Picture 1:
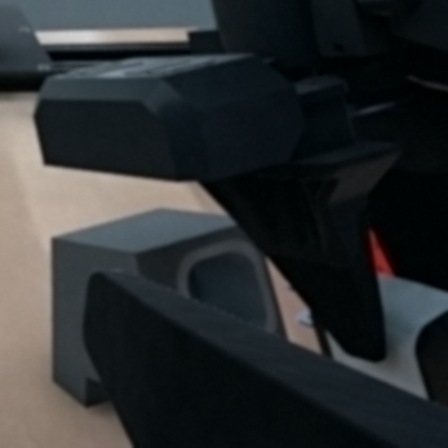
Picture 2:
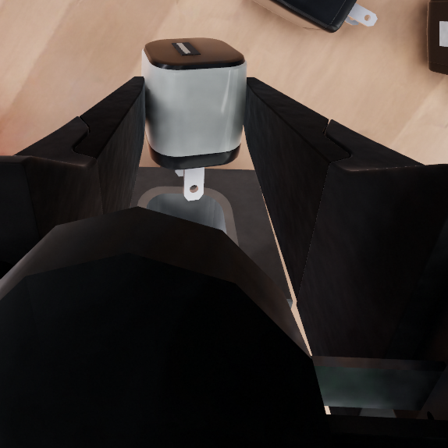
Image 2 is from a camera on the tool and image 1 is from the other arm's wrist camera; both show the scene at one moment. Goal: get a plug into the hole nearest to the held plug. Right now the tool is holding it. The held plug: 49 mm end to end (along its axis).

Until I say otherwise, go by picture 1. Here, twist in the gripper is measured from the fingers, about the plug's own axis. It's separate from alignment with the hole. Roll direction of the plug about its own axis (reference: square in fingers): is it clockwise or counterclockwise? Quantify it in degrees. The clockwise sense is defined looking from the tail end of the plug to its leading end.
counterclockwise, 13°
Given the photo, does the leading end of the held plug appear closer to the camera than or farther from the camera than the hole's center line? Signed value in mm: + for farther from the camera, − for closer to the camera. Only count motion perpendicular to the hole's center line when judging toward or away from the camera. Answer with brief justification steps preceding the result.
Picture 1: leading end at (294, 298), hole at (227, 299)
Picture 2: leading end at (187, 186), hole at (184, 227)
Let g be the gap along the axis, d the offset away from picture 1's camera, and s the offset downward in picture 1
s ≈ -5.1 mm
In picture 1 it looks 19.0 mm out along the axis: 0.72 g + 0.69 d + 0.01 s = 19.0
In picture 2 it looks 0.4 mm across the axis (right is positive): -0.94 d + 0.33 s = 0.4
Solving: g = 28.6 mm, d = -2.2 mm
Answer: -2.2
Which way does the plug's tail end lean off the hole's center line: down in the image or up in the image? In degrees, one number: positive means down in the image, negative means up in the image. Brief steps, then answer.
Leading end at (294, 298)
30 mm back along its center line: (389, 332)
If it were straight, that would be at (385, 317)
The difference has a component of 14.9 px down in the image
At about 3.29 px/mm, that's 14.9 / 3.29 = 4.5 mm
Its tail end leans asin(4.5 / 30) = 9° that way, so its leading end points up in the image
Answer: 9
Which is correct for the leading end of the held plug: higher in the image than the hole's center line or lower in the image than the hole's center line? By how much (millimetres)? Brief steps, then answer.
Leading end at (294, 298), hole at (227, 299)
Gap along the axis ≈ 28.4 mm
Pushed straight in, it lands at (223, 284)
Its miss has a component of 13.9 px up in the image
Scale that way ≈ 2.71 px/mm
Offset = 13.9 / 2.71 = 5.1 mm
Answer: higher, 5.1 mm
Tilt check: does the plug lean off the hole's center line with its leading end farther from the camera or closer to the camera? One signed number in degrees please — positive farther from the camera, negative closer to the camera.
-4
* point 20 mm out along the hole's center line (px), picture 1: (276, 309)
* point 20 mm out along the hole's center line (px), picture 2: (186, 190)
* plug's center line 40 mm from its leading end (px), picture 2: (190, 76)
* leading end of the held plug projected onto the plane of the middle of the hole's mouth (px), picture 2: (185, 240)
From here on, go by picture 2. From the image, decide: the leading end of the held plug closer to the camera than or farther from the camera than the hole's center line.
closer
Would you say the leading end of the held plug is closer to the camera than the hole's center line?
yes
